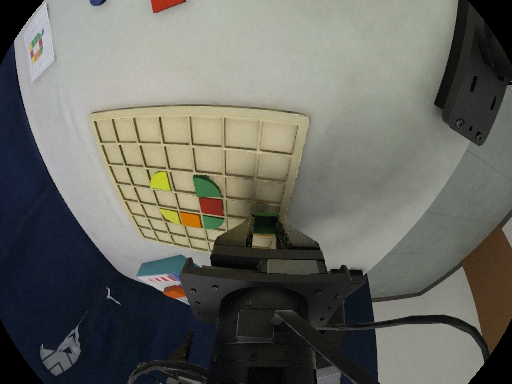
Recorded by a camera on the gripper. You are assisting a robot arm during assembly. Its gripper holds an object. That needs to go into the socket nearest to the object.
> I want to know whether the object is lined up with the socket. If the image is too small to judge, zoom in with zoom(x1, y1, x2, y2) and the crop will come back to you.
zoom(230, 160, 330, 260)
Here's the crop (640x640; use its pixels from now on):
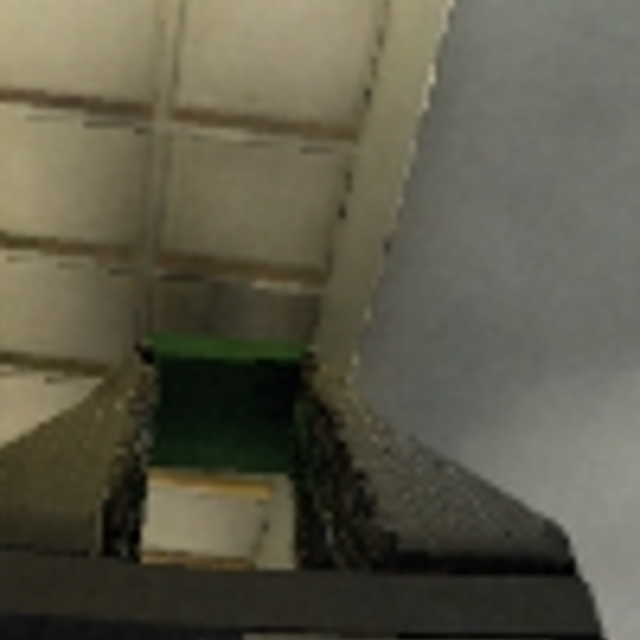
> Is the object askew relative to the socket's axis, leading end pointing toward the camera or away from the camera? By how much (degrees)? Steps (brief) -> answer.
If it were straight, the object would be seen about 51° from end-on
It's seen about 44° from end-on
Its rear end leans 51 - 44 = 7° toward the camera, so its leading end points away from the camera
Final answer: Away, 7°
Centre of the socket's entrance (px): (230, 343)
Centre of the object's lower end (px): (223, 397)
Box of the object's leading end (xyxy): [140, 331, 313, 456]
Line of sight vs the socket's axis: 48°
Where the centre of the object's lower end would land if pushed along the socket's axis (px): (229, 344)
